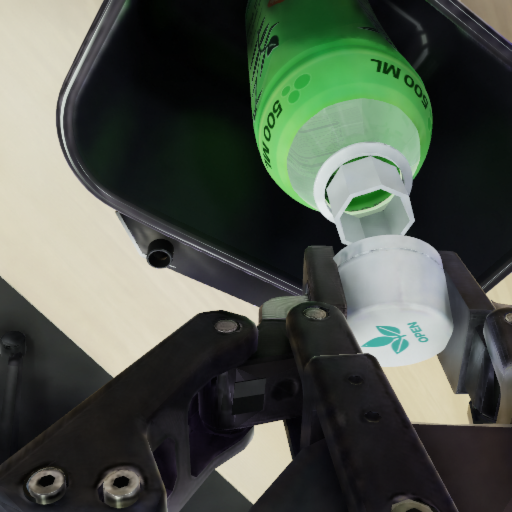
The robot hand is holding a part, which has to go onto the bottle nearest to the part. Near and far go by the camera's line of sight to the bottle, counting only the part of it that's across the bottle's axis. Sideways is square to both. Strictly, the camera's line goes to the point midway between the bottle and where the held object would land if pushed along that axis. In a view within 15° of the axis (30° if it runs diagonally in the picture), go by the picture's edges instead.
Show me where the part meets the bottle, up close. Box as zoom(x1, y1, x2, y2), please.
zoom(262, 130, 512, 380)
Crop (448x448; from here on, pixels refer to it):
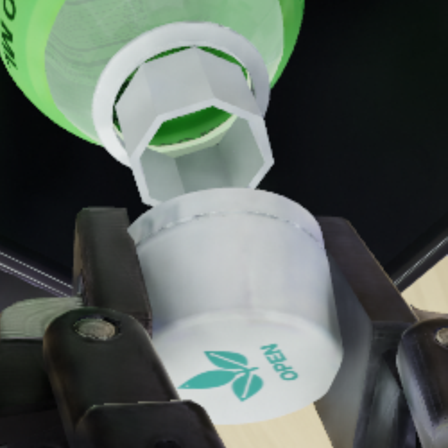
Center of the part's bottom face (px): (217, 251)
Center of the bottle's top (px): (201, 161)
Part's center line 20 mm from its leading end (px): (231, 369)
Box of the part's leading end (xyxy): [116, 186, 321, 308]
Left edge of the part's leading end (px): (118, 270)
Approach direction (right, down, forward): [-0.04, -0.61, 0.79]
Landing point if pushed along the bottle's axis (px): (183, 148)
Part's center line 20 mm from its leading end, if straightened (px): (248, 346)
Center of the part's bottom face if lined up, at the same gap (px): (237, 265)
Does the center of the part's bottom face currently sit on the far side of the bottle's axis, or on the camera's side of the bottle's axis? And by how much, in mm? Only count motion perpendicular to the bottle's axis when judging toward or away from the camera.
Camera's side, 3.7 mm
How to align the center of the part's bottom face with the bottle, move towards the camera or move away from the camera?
Away
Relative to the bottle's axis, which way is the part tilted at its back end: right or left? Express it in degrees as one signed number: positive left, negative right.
9
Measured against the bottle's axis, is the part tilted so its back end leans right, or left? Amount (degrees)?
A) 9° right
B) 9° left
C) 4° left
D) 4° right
B
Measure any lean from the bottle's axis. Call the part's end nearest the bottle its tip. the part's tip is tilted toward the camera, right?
yes
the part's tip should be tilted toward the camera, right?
no
